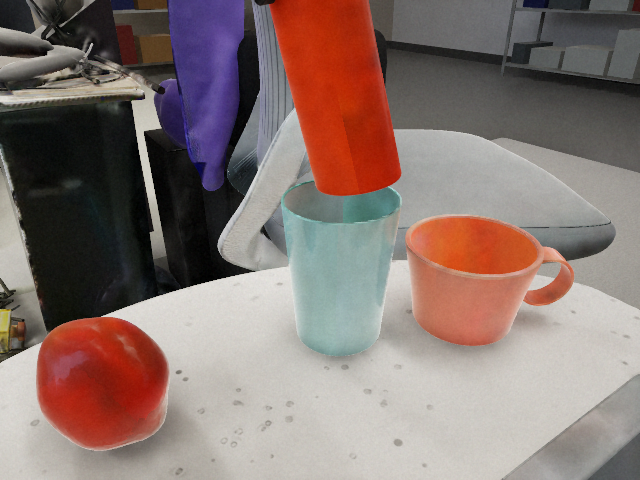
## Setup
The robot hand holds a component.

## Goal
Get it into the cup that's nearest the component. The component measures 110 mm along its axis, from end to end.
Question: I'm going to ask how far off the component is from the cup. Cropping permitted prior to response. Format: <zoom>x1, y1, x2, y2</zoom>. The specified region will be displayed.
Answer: <zoom>150, 0, 540, 390</zoom>
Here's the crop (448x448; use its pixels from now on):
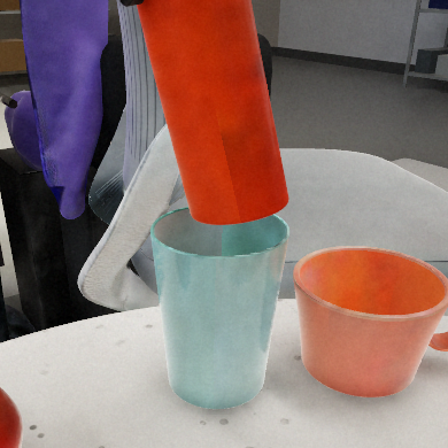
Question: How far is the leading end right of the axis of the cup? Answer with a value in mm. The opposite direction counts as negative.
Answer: +6.6
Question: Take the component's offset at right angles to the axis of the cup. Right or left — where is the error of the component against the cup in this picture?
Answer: Right
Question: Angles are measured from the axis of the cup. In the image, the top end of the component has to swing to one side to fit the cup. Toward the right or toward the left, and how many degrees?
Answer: Toward the right, 10°
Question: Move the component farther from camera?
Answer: No
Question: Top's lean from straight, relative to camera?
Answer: 4° away from the camera.
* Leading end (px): [239, 208]
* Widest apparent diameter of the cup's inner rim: 133 px
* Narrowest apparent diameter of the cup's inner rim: 52 px
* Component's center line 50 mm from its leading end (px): [216, 54]
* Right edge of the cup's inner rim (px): [287, 229]
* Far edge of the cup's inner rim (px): [221, 204]
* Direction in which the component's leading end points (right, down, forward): [0.18, 0.90, 0.39]
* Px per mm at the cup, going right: 2.9
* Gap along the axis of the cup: 6.2 mm
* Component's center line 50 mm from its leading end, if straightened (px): [245, 52]
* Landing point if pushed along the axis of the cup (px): [239, 225]
